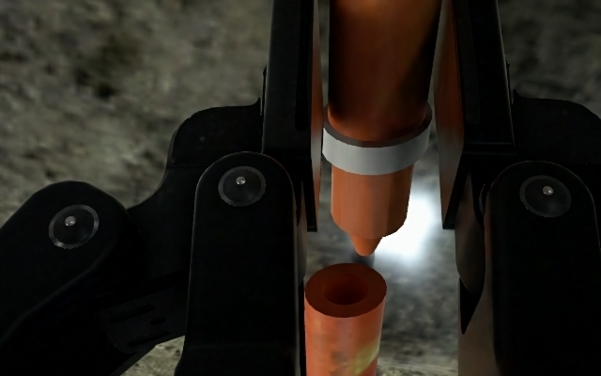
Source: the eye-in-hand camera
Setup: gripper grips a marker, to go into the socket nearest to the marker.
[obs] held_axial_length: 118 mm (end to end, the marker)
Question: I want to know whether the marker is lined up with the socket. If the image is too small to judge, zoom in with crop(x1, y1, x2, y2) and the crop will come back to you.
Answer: crop(250, 110, 510, 370)
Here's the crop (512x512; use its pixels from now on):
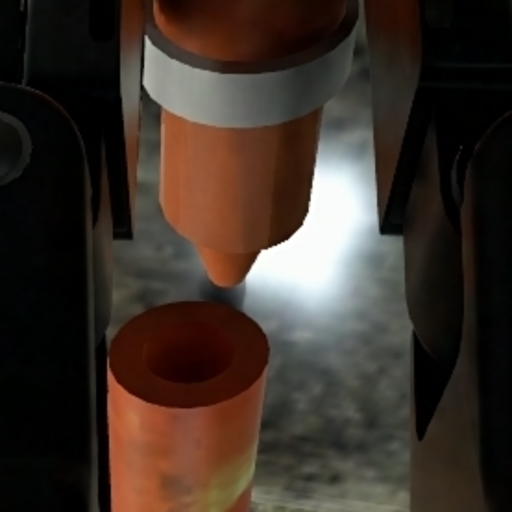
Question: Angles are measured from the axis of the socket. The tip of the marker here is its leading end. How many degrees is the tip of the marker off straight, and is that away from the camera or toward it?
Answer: 8°, away from the camera
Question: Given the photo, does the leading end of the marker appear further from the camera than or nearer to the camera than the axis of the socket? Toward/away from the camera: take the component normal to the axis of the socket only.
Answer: nearer
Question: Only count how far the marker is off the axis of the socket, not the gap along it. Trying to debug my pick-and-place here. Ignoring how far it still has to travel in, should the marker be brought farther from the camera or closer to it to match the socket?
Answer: Farther
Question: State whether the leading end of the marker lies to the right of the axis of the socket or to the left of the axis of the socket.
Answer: right
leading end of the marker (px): [228, 273]
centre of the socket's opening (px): [189, 352]
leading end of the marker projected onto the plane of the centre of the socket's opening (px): [220, 373]
